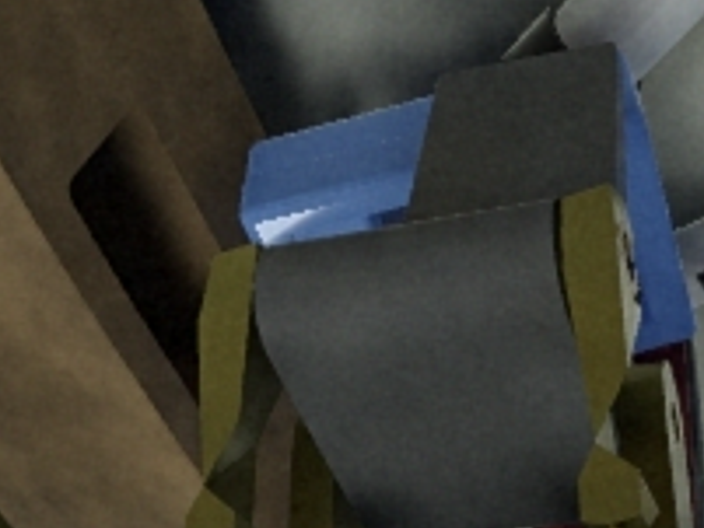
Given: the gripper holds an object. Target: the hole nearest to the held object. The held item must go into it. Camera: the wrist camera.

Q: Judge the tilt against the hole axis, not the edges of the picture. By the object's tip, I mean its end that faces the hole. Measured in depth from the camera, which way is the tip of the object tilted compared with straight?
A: Toward the camera

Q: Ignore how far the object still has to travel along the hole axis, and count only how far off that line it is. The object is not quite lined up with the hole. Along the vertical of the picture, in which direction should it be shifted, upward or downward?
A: Upward

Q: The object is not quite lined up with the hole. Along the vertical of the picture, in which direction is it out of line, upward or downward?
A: Downward

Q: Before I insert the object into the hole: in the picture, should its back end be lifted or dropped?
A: Dropped

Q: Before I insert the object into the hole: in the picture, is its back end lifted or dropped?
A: Lifted

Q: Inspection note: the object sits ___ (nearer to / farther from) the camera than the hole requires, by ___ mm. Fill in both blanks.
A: Farther from, 18.6 mm

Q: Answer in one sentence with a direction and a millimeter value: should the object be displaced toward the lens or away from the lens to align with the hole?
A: It should be displaced 18.6 mm toward the lens.

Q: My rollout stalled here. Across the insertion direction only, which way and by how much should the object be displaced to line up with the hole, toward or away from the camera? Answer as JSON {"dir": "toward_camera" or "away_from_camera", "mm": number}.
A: {"dir": "toward_camera", "mm": 18.6}
